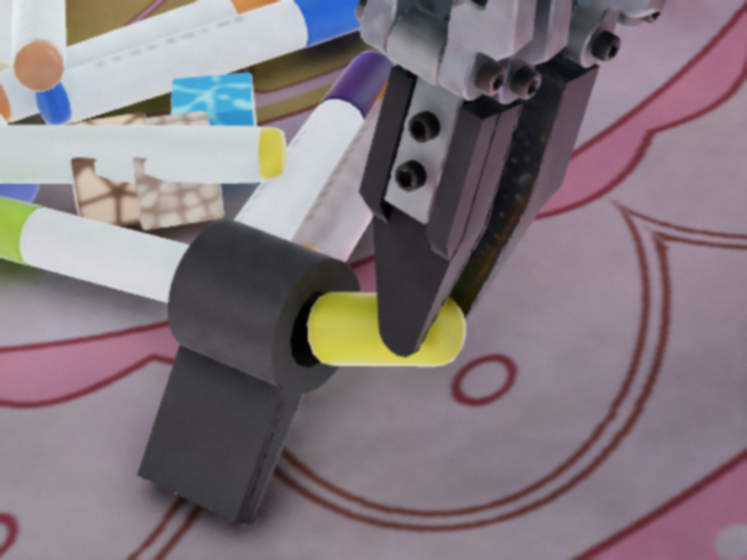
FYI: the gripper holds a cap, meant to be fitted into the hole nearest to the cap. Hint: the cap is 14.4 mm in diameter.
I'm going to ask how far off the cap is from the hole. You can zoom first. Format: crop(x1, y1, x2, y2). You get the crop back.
crop(180, 190, 490, 500)
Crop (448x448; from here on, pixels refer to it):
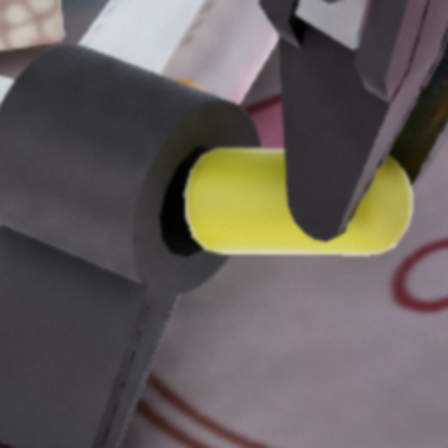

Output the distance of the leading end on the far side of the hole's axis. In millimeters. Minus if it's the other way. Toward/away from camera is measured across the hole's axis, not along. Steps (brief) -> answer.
Leading end at [217, 200], hole at [199, 199]
Gap along the axis ≈ 5.9 mm
Pushed straight in, it lands at [184, 187]
Its miss has a component of 17.9 px toward the camera
Scale that way ≈ 4.08 px/mm
Offset = 17.9 / 4.08 = 4.4 mm
=> -4.4

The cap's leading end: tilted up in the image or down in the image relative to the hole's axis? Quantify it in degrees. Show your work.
Leading end at [217, 200]
20 mm back along its center line: [334, 202]
If it were straight, that would be at [334, 247]
The difference has a component of 42.5 px up in the image
At about 7.55 px/mm, that's 42.5 / 7.55 = 5.6 mm
Its tail end leans asin(5.6 / 20) = 16° that way, so its leading end points down in the image
=> 16° down

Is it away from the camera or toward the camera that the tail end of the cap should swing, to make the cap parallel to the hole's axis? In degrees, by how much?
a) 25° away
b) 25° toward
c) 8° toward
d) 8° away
d

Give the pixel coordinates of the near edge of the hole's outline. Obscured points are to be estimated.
[166, 186]

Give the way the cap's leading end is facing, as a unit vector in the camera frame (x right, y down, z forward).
[-0.79, 0.01, 0.62]
